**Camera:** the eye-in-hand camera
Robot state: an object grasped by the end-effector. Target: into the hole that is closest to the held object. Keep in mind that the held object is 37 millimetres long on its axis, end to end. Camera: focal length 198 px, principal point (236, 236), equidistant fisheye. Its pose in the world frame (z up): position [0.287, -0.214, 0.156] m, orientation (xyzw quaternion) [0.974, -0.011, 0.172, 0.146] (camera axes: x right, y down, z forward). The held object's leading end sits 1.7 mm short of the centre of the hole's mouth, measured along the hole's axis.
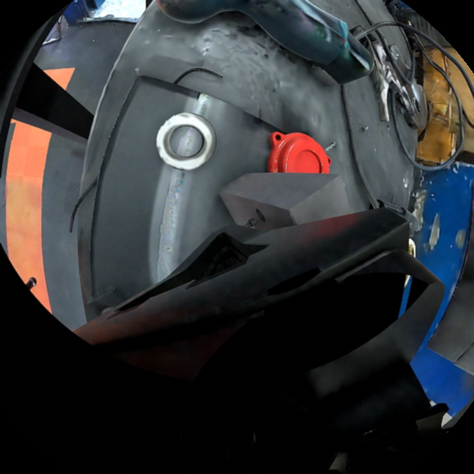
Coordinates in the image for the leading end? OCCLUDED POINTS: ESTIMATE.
(254, 220)

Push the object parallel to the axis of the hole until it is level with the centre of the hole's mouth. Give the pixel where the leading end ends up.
(257, 219)

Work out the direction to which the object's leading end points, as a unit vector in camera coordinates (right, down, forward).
[0.83, -0.54, 0.13]

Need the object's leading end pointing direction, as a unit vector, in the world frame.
[0.86, 0.51, 0.01]

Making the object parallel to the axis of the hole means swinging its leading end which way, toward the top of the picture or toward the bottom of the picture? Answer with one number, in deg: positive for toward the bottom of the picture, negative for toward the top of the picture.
0

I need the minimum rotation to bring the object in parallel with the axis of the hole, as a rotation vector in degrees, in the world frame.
[0, 0, 0]

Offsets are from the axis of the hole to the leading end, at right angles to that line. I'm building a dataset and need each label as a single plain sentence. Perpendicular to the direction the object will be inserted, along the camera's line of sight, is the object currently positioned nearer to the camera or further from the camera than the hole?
It is positioned further from the camera.

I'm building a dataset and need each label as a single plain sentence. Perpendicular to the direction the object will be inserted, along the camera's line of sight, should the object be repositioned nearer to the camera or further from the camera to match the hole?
It should be repositioned nearer to the camera.

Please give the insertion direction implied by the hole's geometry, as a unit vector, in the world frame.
[0.86, 0.51, 0.00]

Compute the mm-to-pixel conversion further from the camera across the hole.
0.6

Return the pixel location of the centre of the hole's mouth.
(260, 215)
